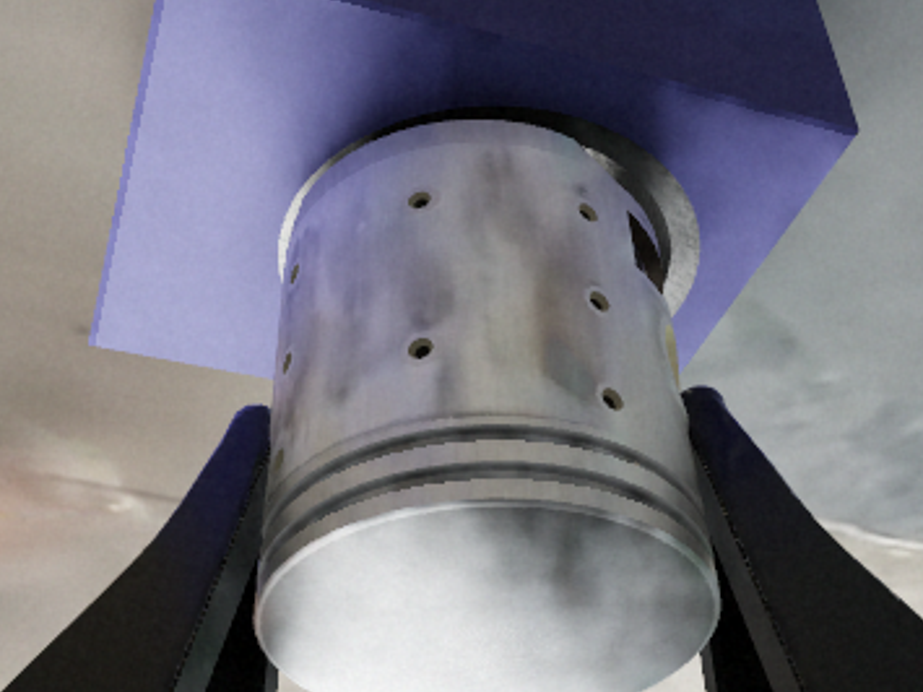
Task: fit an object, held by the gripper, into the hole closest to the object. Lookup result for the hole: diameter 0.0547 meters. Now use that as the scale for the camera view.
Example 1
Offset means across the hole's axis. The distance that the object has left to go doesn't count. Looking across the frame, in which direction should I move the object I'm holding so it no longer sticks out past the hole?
To the right.

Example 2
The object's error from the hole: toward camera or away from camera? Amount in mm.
Toward camera, 5.6 mm.
